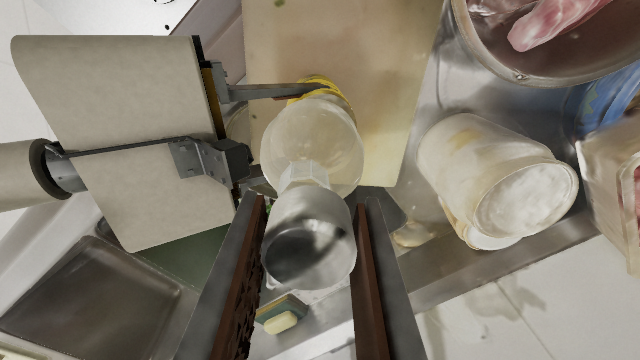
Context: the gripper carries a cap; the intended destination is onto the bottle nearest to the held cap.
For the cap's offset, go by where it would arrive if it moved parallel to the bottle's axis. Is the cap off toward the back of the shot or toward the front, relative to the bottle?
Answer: Toward the front

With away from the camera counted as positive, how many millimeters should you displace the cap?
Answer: 3.4 mm

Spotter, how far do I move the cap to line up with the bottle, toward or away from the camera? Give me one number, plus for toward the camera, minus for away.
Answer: -3.4 mm

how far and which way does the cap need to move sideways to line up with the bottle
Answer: 2.5 mm left
